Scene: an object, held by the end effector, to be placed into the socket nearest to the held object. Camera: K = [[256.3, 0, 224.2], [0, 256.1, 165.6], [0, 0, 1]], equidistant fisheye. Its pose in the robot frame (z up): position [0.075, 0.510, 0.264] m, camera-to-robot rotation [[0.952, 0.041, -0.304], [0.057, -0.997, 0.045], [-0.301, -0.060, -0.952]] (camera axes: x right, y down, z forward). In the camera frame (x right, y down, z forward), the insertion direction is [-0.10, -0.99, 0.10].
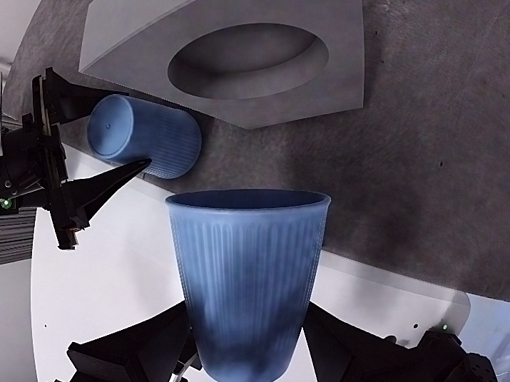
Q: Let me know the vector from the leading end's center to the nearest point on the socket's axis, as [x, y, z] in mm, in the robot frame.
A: [9.7, 1.7, 4.1]
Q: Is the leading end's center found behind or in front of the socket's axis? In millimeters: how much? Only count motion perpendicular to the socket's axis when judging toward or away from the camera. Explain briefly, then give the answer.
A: Leading end at (247, 195), socket at (249, 71)
Gap along the axis ≈ 65.2 mm
Pushed straight in, it lands at (233, 77)
Its miss has a component of 4.5 px away from the viewer
Scale that way ≈ 0.77 px/mm
Offset = 4.5 / 0.77 = 5.8 mm
So: 5.8 mm behind
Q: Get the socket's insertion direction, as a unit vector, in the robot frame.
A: [-0.17, 0.99, 0.00]
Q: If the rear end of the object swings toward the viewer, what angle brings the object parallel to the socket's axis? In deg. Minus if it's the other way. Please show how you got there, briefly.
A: Leading end at (247, 195)
50 mm back along its center line: (247, 284)
If it were straight, that would be at (256, 287)
The difference has a component of 2.8 px away from the viewer
At about 0.66 px/mm, that's 2.8 / 0.66 = 4.2 mm
Its rear end leans asin(4.2 / 50) = 5° that way, so its leading end points toward the viewer
So: 5
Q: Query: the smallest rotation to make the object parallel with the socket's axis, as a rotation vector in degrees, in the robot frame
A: [-4, -1, 7]
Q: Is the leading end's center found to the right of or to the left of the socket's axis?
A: Left
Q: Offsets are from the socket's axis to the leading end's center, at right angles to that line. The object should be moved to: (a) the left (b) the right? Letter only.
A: b
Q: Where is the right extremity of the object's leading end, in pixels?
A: (327, 194)
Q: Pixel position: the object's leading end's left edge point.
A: (169, 195)
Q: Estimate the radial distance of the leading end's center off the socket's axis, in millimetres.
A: 10.7
